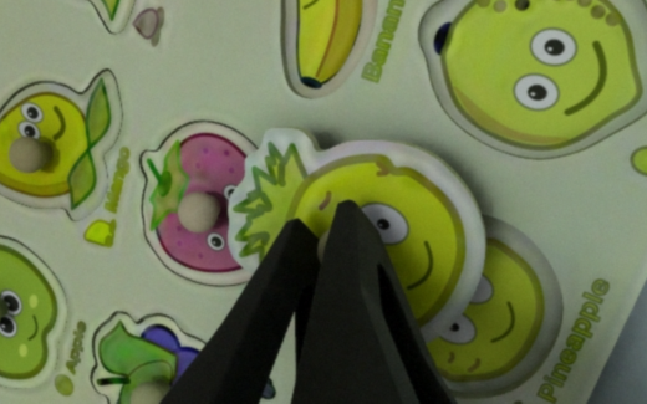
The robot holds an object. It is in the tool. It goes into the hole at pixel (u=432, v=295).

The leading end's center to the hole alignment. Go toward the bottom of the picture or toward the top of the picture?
Down
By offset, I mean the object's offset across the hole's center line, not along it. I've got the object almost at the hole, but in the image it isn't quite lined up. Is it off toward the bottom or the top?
top
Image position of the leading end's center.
(350, 232)
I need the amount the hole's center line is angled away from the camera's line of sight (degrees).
22°
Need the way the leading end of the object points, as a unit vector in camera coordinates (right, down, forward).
[0.33, -0.14, 0.94]
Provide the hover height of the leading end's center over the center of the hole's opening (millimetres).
18.7 mm
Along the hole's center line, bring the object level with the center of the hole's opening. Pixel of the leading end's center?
(368, 215)
